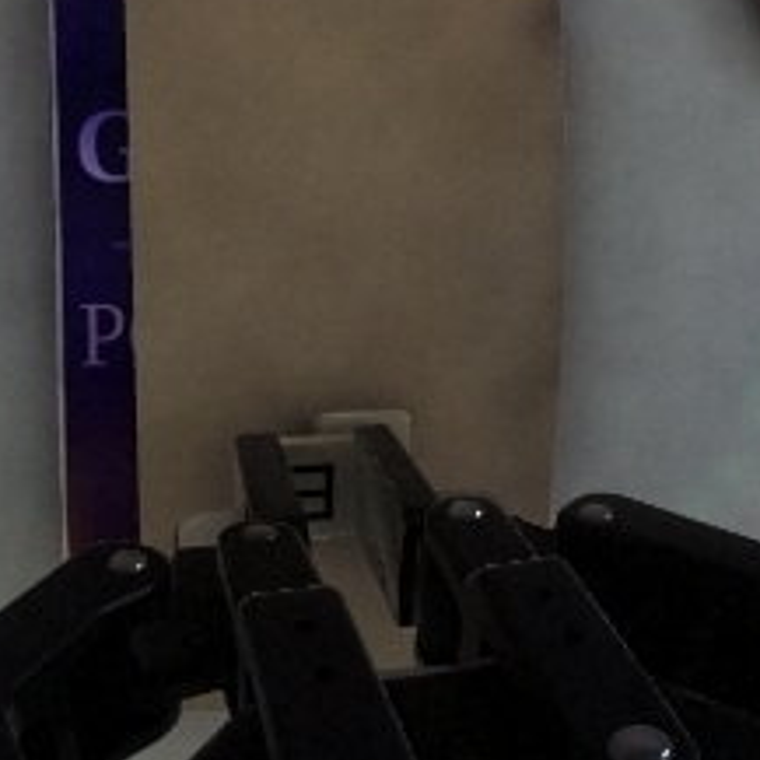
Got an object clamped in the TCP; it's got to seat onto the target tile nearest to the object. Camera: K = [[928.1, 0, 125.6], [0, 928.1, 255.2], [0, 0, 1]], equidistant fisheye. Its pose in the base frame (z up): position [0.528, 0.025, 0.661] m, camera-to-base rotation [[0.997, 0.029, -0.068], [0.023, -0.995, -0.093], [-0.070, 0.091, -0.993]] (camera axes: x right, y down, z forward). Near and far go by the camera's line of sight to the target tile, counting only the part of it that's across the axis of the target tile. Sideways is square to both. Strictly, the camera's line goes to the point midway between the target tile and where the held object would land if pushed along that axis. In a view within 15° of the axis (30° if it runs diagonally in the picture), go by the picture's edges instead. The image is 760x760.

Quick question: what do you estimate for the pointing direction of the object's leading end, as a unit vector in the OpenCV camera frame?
[0.01, -0.08, 1.00]
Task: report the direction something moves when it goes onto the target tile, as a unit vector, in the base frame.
[0.00, 0.00, -1.00]
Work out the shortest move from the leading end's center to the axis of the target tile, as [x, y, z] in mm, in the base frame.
[12.3, 1.5, 0.0]
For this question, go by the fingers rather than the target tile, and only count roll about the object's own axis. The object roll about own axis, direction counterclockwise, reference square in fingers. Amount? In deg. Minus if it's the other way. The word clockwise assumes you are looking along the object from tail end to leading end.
-2
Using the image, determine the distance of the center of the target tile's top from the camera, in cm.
18.9 cm
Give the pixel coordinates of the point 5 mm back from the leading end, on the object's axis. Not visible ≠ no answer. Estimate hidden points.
[312, 492]
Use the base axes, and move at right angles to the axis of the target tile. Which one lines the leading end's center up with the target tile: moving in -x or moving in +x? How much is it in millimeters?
+x, 12.3 mm
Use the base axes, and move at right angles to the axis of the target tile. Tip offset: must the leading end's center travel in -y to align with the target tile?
No
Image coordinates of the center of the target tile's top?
[363, 462]
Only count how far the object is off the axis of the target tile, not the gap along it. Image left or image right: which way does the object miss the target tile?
Image left
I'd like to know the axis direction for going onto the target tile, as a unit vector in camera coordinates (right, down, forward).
[0.07, -0.09, 0.99]
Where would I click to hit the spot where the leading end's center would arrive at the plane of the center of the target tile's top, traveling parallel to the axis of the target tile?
[302, 468]
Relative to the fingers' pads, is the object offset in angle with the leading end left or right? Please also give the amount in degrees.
Hard to tell from this view: somewhere between 15° left and 16° right. A closer look or another angle would help.
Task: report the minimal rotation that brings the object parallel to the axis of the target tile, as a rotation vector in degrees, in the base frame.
[1, -3, 0]
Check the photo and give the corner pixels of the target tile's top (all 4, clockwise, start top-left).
[316, 417], [411, 413], [407, 504], [314, 509]
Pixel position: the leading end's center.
[307, 483]
